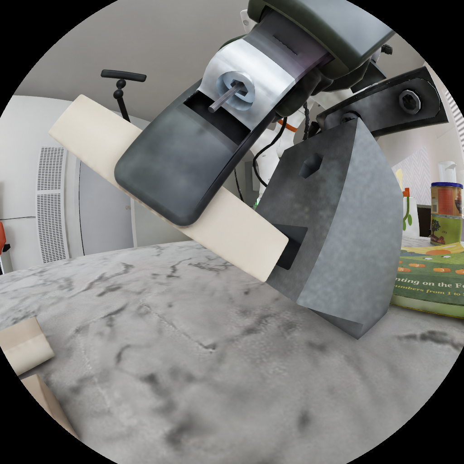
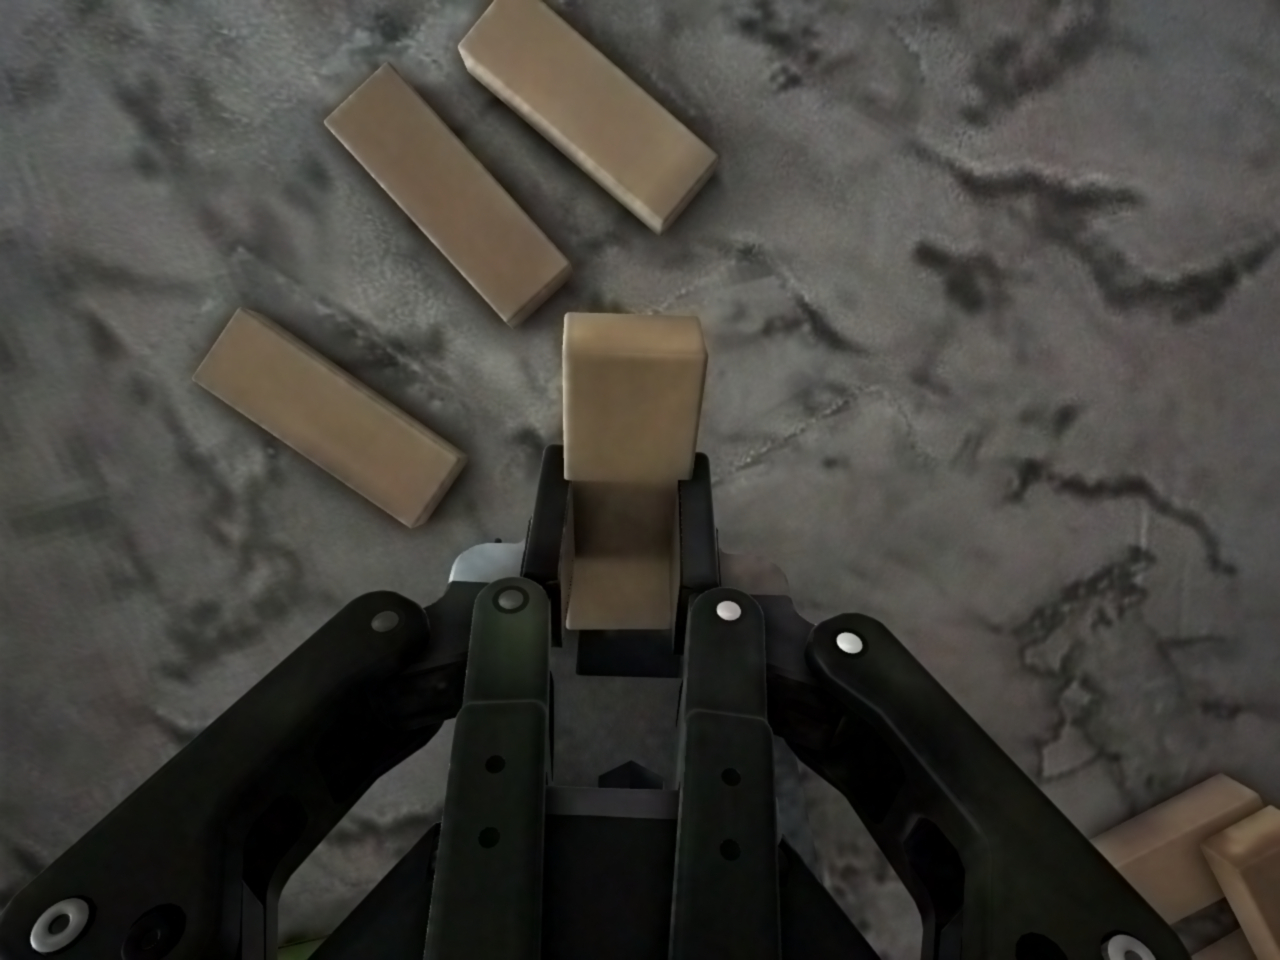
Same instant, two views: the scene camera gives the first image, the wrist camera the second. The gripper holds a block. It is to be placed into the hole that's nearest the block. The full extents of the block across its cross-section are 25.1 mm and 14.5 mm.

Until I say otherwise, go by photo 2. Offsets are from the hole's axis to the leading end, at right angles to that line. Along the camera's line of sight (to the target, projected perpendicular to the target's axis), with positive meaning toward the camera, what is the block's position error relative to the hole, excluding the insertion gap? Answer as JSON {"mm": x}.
{"mm": -7.2}
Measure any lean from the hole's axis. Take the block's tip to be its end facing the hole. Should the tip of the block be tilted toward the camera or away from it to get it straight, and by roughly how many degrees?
Toward the camera, 6°
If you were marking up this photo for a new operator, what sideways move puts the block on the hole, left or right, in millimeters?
Right, 3.8 mm
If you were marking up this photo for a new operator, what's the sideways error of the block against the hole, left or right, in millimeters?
Left, 3.8 mm
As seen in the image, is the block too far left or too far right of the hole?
Too far left
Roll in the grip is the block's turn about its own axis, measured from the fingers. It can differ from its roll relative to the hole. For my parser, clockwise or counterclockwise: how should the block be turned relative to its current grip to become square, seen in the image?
clockwise
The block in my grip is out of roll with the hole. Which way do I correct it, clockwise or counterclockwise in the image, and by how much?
Clockwise, by 3°.
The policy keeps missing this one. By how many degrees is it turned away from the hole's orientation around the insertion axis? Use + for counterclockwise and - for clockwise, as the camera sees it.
3°
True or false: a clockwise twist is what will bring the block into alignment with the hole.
True
